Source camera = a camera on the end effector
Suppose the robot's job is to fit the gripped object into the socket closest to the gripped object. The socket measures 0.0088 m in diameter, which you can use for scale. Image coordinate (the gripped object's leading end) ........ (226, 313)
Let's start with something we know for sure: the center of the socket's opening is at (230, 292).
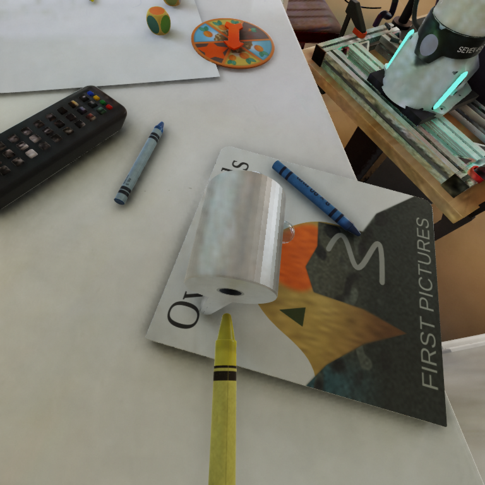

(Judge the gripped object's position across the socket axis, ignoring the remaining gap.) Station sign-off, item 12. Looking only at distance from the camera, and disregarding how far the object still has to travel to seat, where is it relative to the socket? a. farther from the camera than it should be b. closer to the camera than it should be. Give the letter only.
a

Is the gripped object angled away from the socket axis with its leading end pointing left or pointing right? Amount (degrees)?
7.8° left

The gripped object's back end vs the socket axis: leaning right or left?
Right

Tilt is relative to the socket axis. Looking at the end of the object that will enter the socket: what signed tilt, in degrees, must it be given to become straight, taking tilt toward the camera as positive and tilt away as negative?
5.9°

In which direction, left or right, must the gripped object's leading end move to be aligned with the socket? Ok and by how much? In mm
0.0 mm
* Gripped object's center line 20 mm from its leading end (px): (225, 370)
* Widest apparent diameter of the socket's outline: 23 px
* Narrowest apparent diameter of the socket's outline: 6 px
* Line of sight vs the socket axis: 76.0°
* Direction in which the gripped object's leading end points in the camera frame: [0.00, -0.86, 0.51]
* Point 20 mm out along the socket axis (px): (221, 346)
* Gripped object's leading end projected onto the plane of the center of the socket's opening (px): (229, 294)
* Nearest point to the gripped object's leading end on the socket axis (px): (227, 311)
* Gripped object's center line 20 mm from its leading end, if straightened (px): (217, 369)
